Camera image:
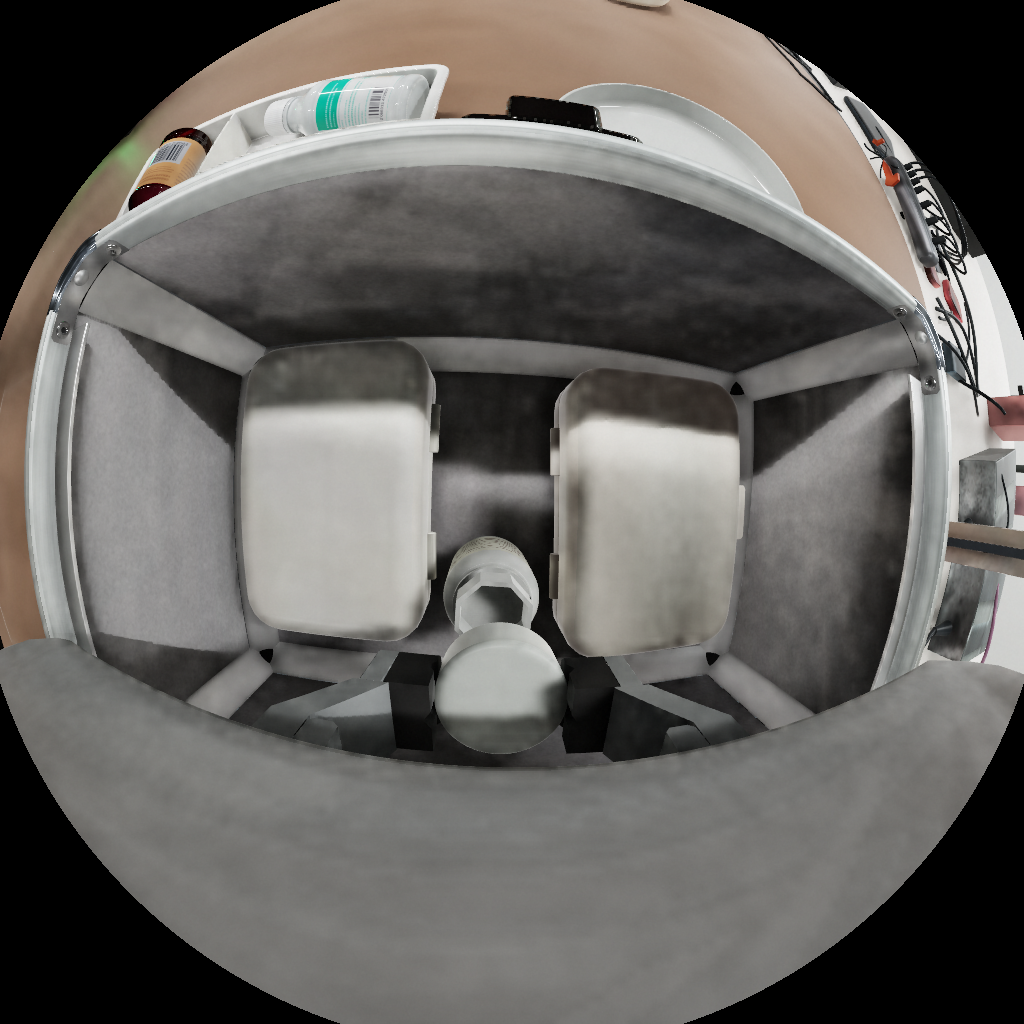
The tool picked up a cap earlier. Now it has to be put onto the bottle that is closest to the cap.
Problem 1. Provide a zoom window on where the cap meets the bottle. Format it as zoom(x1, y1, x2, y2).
zoom(380, 550, 600, 770)
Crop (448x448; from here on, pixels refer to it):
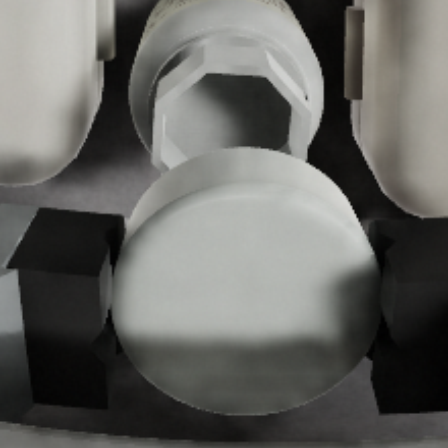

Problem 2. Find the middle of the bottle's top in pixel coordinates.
[231, 139]

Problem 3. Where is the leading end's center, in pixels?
[243, 258]

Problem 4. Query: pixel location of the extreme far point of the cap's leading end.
[254, 356]

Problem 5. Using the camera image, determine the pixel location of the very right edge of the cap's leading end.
[362, 244]

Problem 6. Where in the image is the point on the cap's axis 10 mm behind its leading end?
[246, 295]

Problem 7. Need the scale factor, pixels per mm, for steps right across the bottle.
6.9

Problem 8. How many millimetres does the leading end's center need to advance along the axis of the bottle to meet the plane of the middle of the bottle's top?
20.5 mm

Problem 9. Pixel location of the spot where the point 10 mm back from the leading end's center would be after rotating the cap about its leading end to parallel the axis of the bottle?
[248, 302]

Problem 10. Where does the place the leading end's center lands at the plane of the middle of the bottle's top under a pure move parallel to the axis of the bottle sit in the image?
[235, 188]

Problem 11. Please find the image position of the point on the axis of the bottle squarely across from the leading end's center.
[237, 201]

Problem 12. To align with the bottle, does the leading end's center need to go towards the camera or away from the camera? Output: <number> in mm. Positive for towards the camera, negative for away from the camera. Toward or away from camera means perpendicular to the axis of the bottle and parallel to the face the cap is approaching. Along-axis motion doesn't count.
8.1

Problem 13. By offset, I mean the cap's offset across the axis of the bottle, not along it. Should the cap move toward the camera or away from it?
toward

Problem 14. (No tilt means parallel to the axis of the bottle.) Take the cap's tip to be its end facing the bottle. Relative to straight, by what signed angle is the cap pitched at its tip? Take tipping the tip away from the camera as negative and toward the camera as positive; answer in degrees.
-6°

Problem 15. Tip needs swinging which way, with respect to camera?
Toward the camera.
